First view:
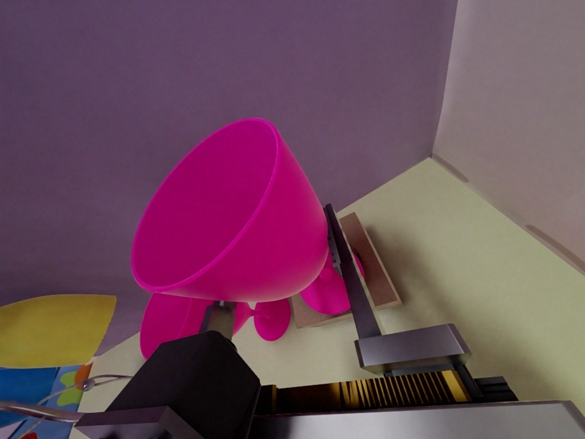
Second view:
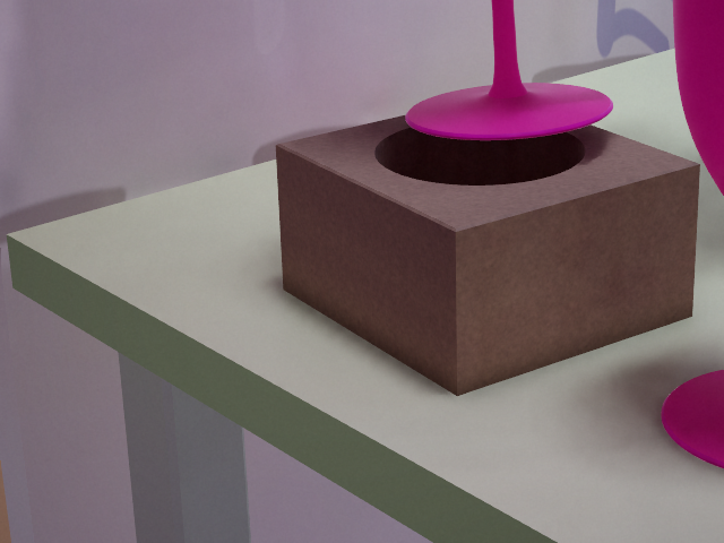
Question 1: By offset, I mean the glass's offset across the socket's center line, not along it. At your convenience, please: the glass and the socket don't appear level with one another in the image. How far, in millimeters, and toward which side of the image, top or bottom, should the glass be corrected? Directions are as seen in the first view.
Toward the top, 9.7 mm
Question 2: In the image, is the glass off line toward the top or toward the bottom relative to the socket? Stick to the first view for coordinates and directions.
Toward the bottom
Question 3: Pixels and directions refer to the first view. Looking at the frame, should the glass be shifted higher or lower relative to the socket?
Higher
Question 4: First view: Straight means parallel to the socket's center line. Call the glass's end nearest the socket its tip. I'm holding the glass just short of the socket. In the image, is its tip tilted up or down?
Down
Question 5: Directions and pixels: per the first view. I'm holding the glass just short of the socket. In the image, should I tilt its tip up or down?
Up
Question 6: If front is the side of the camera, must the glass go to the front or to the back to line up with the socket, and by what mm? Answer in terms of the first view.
To the back, 8.6 mm.
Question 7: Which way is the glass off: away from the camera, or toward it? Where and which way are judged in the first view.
toward
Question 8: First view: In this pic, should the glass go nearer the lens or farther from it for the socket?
Farther
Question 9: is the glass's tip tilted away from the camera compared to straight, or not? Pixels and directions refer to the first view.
yes
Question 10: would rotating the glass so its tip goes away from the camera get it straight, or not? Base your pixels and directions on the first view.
no
